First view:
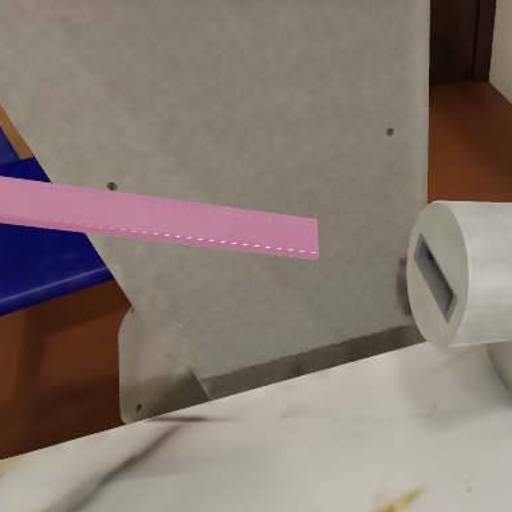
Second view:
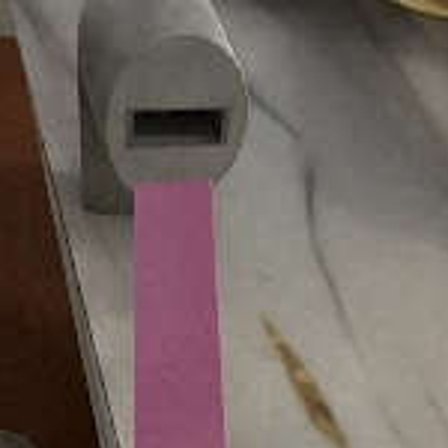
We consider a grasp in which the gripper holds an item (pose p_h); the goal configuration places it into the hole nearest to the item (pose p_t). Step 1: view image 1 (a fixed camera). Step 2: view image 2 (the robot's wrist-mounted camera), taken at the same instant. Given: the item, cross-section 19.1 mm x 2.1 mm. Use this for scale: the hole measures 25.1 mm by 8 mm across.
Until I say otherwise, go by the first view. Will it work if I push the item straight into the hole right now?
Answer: Not yet. Swing the item's back end 8 deg down in the image and 11 deg towards the camera, pivoting on its leading end. Roll it 8 deg clockwise, as seen from its back end. Shift the item 10.7 mm down in the image and 4.2 mm towards the camera. Then guide it straight in.
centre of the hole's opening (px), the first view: (433, 276)
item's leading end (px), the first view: (318, 238)
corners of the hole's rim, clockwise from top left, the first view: (422, 237), (454, 295), (445, 317), (416, 260)
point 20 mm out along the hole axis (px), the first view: (367, 278)
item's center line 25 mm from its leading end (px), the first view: (217, 225)
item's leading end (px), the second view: (173, 184)
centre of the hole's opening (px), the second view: (177, 127)
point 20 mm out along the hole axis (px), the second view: (196, 176)
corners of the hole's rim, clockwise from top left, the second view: (133, 111), (223, 109), (219, 142), (132, 146)
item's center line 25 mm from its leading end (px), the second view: (175, 256)
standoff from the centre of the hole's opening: 31.7 mm
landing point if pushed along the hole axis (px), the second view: (143, 103)
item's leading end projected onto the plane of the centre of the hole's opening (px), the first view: (427, 238)

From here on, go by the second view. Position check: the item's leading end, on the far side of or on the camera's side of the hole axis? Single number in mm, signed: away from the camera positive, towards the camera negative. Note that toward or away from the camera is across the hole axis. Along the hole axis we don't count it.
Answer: -9.6

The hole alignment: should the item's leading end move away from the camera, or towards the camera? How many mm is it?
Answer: 9.6 mm away

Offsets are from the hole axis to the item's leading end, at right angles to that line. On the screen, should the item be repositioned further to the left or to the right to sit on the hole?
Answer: It should be repositioned further to the right.

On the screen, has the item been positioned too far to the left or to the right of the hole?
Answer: It has been positioned too far to the left.
